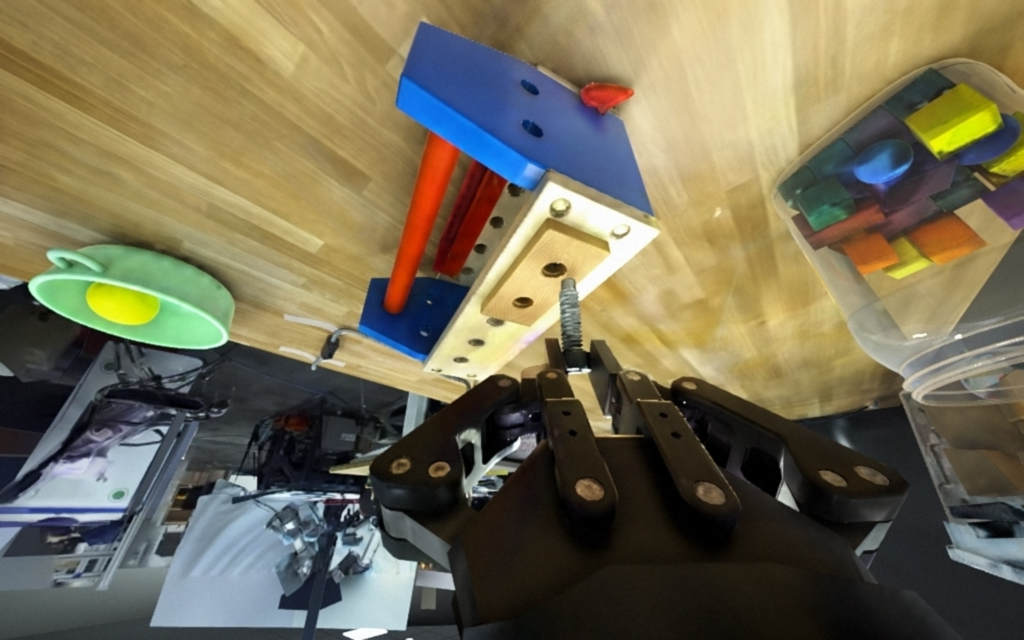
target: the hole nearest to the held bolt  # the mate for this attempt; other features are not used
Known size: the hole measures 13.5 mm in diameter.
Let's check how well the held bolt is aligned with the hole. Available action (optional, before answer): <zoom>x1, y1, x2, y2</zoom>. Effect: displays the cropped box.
<zoom>510, 240, 630, 360</zoom>
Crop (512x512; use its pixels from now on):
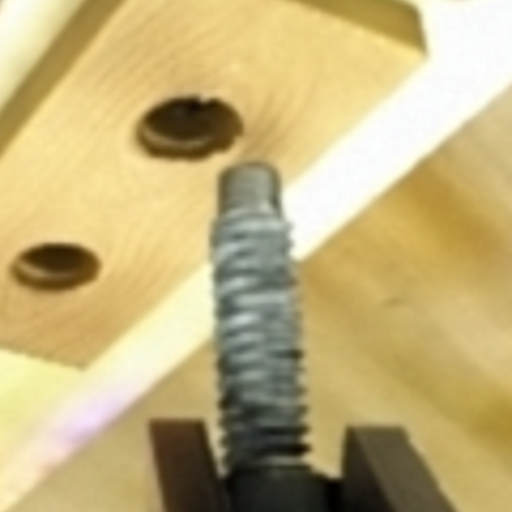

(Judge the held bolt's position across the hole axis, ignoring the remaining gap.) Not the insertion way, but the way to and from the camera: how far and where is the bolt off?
4 mm too far from the camera

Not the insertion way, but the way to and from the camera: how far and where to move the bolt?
4 mm closer to the camera

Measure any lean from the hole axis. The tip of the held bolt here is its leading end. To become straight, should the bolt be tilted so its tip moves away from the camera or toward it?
It should be tilted so its tip moves away from the camera.

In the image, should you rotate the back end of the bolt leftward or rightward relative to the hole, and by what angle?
Rightward, 3°

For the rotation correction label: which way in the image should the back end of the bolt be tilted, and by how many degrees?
Right, 3°

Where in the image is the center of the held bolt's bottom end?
[248, 173]

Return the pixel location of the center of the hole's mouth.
[188, 130]

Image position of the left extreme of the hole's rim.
[137, 137]

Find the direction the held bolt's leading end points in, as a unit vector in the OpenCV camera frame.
[-0.01, -0.96, 0.29]

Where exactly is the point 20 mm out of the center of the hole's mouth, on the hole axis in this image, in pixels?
[200, 256]

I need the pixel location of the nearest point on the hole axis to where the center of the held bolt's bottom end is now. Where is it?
[191, 159]

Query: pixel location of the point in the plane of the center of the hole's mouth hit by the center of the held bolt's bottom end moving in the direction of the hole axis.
[244, 144]

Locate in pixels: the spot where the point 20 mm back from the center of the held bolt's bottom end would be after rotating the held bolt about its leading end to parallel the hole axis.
[263, 301]

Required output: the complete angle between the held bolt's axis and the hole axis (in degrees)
14
